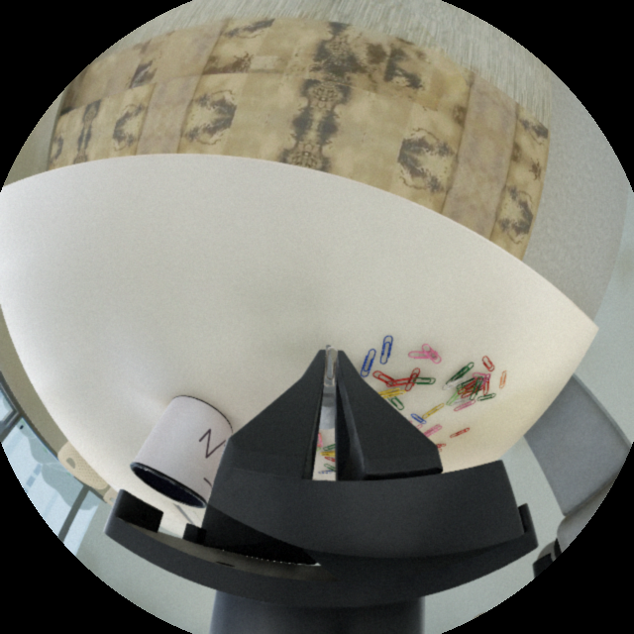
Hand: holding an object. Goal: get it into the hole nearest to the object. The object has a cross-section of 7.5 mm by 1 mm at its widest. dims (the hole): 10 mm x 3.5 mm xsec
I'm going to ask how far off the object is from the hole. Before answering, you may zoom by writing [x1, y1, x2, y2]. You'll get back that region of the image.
[290, 310, 390, 410]
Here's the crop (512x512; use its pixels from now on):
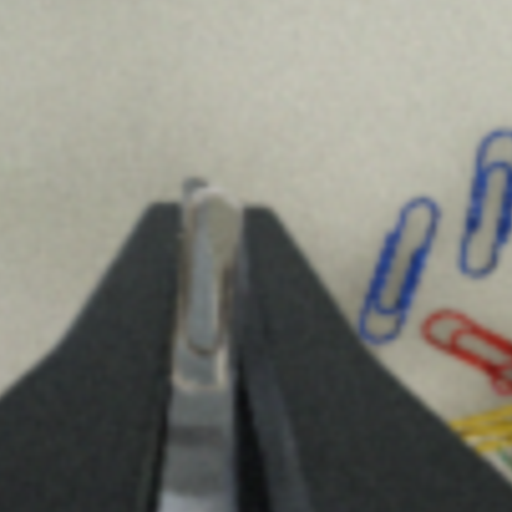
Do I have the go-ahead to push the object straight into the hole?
Not yet. Roll the object 16.0° counterclockwise, as seen from its back end. Then guide it straight in.
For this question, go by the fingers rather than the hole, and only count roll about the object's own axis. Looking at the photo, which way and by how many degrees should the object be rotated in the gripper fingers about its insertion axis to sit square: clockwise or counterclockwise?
counterclockwise, 15.7°
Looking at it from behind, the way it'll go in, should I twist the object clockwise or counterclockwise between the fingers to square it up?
counterclockwise
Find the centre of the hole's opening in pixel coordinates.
(191, 436)
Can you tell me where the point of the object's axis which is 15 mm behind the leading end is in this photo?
(205, 286)
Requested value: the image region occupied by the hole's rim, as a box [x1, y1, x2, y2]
[147, 423, 235, 448]
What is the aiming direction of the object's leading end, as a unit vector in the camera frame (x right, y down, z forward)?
[-0.03, 0.89, 0.45]
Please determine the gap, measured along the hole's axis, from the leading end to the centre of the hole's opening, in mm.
7.5
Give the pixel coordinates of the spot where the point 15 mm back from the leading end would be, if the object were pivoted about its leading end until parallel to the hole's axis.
(204, 286)
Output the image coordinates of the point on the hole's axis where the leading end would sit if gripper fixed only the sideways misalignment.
(194, 388)
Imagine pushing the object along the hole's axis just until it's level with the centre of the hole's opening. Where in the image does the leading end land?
(193, 441)
